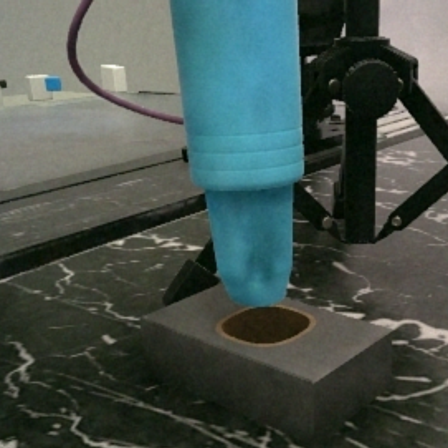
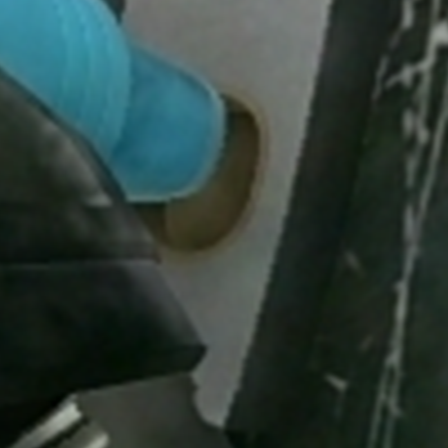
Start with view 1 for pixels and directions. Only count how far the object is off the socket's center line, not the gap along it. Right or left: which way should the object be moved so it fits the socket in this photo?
right
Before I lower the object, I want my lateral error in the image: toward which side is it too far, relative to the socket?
The left.
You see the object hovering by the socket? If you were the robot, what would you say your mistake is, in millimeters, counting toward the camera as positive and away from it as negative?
+7.1 mm
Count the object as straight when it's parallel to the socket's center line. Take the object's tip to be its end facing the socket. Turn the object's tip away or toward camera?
away
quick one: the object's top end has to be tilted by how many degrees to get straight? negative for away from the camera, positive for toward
+3°
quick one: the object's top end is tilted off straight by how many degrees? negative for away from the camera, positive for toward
-3°
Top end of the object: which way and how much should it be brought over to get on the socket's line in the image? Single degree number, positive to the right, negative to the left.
2°
